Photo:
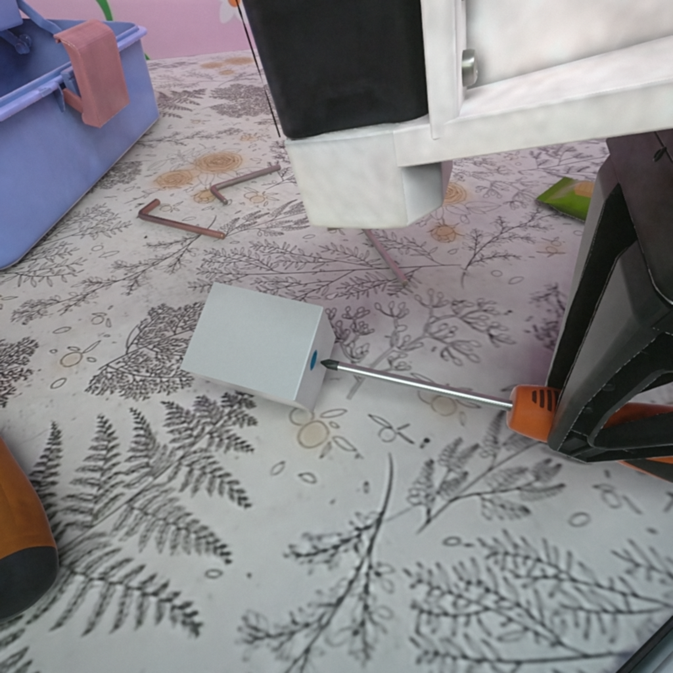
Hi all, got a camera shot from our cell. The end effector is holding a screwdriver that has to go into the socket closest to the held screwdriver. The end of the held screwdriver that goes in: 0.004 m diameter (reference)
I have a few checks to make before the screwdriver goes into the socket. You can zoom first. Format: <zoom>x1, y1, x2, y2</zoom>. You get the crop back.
<zoom>300, 300, 400, 400</zoom>
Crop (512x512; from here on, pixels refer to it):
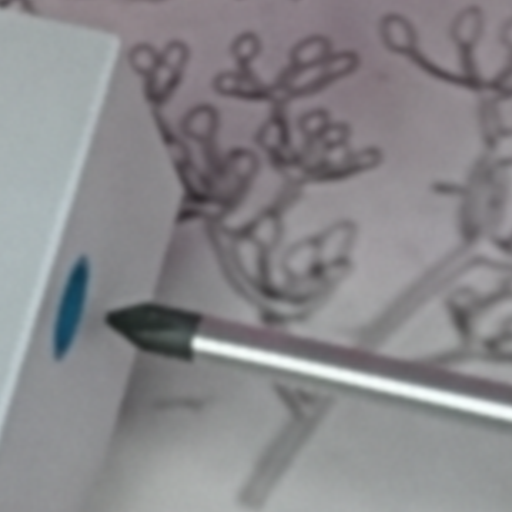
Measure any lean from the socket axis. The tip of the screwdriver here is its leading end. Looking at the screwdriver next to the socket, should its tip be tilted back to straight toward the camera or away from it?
Its tip should be tilted back toward the camera.
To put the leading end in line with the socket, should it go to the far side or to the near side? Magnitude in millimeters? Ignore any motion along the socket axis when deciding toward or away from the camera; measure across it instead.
Near side, 11.4 mm
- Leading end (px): (106,317)
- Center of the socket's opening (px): (71,307)
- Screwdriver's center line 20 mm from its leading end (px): (353,375)
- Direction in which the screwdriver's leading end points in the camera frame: [-0.95, -0.20, 0.25]
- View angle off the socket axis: 76.7°
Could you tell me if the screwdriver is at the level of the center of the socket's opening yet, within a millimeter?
Yes
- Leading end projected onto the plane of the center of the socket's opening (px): (103,316)
